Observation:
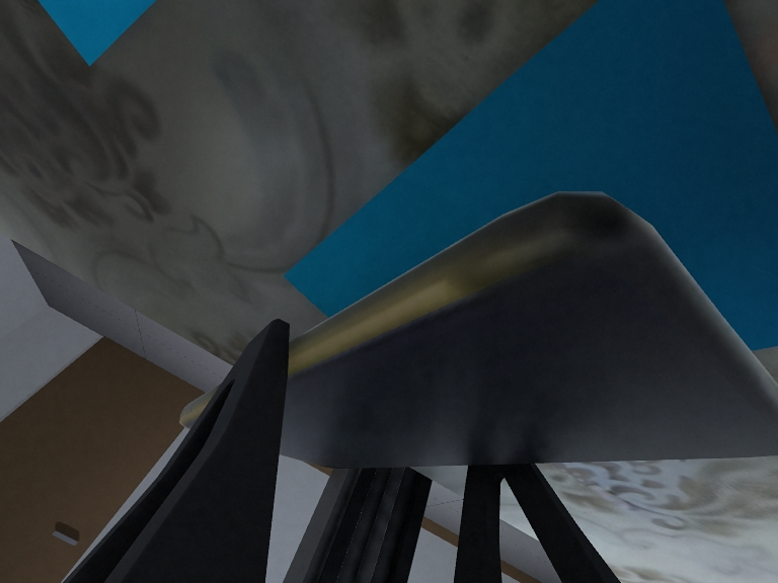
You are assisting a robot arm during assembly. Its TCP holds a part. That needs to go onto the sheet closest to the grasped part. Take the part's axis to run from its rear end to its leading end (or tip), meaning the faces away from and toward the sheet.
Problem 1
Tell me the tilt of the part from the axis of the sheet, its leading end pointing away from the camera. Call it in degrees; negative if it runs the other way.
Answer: -10
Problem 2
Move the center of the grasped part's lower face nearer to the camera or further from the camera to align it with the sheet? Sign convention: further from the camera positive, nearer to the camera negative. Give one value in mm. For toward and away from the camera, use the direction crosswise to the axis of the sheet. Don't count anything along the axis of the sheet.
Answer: -17.2
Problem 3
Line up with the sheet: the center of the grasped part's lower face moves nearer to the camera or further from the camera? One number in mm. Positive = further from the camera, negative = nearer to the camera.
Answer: -17.2
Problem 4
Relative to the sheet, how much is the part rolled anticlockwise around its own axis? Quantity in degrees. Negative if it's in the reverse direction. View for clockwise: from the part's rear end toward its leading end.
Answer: 1
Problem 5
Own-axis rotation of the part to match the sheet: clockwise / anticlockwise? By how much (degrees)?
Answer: 1° clockwise
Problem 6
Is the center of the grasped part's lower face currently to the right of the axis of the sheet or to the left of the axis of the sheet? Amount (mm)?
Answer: 22.7 mm left
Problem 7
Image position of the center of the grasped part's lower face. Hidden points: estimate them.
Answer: [383, 405]
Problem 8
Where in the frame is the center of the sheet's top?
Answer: [490, 295]
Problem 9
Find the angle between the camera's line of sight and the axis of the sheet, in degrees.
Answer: 42
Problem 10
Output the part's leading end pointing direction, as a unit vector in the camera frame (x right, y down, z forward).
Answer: [0.14, -0.80, 0.58]
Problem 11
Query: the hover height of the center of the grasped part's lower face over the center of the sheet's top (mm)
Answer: 44.1
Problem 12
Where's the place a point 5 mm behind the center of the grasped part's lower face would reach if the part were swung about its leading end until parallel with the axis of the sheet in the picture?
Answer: [377, 420]
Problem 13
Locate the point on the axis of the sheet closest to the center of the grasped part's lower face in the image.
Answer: [468, 405]
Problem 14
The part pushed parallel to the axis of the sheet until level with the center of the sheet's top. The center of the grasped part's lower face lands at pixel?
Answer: [421, 309]
